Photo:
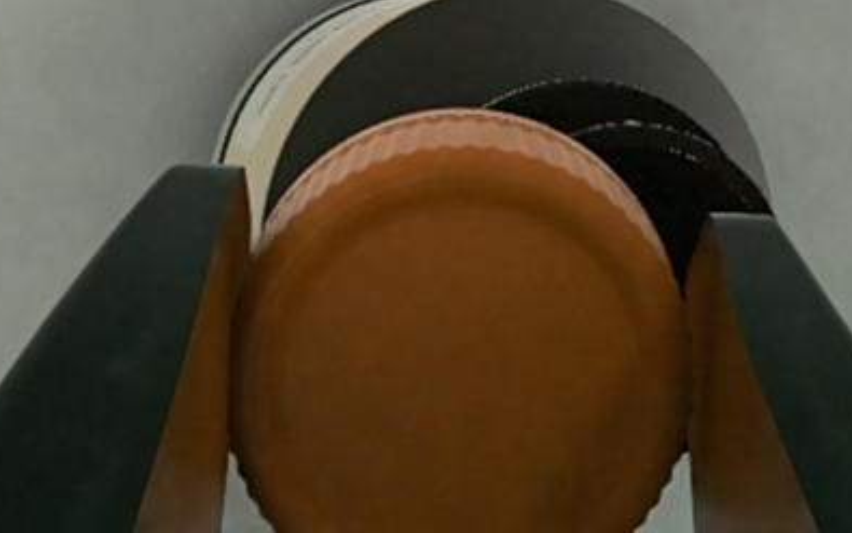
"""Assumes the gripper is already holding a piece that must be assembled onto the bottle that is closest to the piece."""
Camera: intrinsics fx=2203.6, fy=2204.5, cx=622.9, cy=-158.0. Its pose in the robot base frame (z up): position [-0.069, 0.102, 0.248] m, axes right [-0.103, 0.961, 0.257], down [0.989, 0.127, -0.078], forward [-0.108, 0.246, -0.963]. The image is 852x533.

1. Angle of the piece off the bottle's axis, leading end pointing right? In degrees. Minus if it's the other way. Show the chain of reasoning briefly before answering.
Leading end at (458, 327)
10 mm back along its center line: (459, 361)
If it were straight, that would be at (488, 348)
The difference has a component of 28.0 px left
At about 15.82 px/mm, that's 28.0 / 15.82 = 1.8 mm
Its tail end leans asin(1.8 / 10) = 10° that way, so its leading end points right
Answer: 10
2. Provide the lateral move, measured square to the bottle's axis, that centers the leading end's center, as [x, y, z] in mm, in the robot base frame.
[-2.5, 13.2, 0.0]
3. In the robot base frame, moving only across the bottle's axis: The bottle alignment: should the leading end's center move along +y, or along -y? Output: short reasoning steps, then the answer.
Move right ≈ 13.4 mm, along [-0.11, 0.99, 0.00]
Move toward the bottom of the picture ≈ -1.1 mm, along [0.99, 0.11, 0.00]
y: 13.4 × 0.99 + -1.1 × 0.11 = 13.1 mm
Answer: +y
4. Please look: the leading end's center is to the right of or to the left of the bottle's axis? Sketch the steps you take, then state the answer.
Leading end at (458, 327), bottle at (632, 294)
Gap along the axis ≈ 5.1 mm
Pushed straight on, it lands at (444, 317)
Its miss has a component of 188.1 px left
Scale that way ≈ 14.01 px/mm
Offset = 188.1 / 14.01 = 13.4 mm
Answer: left
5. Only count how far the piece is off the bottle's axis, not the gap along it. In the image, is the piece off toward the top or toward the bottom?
Bottom
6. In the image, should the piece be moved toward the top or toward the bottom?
Top
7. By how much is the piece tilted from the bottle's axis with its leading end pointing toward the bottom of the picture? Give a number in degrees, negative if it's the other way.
-4
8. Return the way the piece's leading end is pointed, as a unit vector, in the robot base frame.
[-0.09, 0.17, -0.98]
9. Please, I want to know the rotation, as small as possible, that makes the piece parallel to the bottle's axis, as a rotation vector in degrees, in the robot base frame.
[-10, -5, 0]
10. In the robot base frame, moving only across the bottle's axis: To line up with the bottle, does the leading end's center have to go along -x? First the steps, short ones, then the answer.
Move right ≈ 13.4 mm, along [-0.11, 0.99, 0.00]
Move toward the bottom of the picture ≈ -1.1 mm, along [0.99, 0.11, 0.00]
x: 13.4 × -0.11 + -1.1 × 0.99 = -2.6 mm
Answer: yes
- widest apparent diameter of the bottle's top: 346 px
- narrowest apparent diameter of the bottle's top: 324 px
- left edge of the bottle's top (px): (464, 300)
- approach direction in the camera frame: [-0.26, 0.08, 0.96]
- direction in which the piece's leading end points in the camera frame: [-0.08, 0.01, 1.00]
